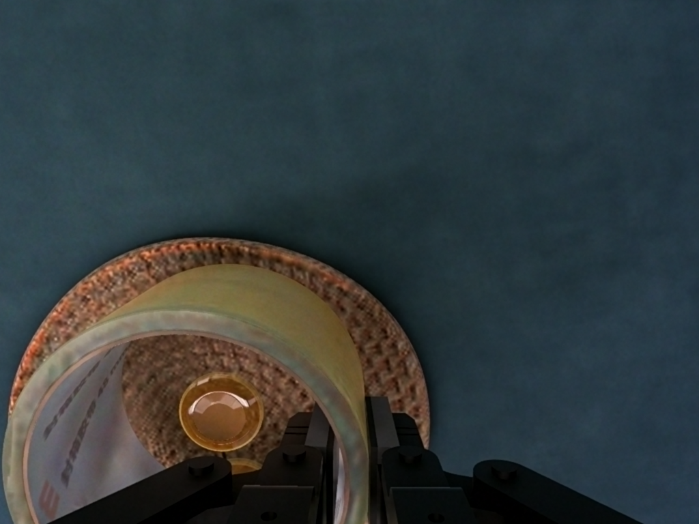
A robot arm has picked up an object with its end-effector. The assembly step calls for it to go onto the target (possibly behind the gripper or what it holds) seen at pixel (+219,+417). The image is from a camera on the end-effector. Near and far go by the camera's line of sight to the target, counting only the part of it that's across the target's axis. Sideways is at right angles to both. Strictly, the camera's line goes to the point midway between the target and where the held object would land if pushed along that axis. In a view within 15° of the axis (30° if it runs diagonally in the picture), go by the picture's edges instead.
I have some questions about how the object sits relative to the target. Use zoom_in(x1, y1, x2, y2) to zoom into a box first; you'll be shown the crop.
zoom_in(40, 94, 470, 524)
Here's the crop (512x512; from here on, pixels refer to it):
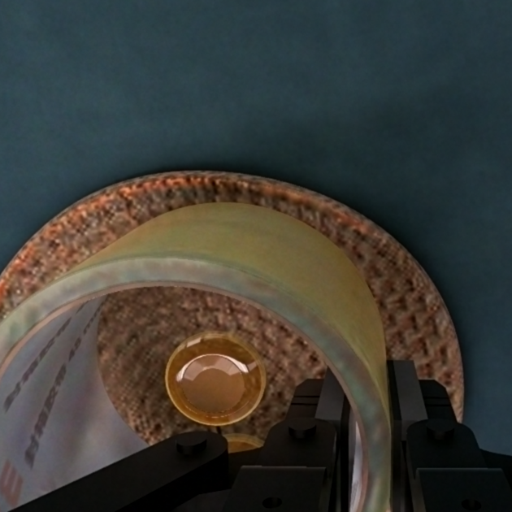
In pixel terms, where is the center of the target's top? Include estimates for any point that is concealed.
(212, 384)
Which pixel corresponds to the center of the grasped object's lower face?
(230, 353)
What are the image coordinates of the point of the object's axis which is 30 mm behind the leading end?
(203, 408)
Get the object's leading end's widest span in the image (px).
311 px
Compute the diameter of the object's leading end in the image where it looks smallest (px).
286 px
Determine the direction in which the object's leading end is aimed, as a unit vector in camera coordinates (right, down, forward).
[0.00, -0.19, 0.98]
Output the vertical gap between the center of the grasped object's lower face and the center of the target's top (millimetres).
4.6 mm
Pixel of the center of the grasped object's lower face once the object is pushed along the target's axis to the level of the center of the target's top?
(233, 347)
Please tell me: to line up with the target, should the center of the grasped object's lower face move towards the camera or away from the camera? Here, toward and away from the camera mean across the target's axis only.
Away
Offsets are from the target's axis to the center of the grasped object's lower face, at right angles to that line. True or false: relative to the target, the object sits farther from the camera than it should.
False
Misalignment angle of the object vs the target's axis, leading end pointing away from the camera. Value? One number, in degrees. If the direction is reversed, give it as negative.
-1
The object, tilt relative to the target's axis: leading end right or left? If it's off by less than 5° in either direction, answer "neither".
neither
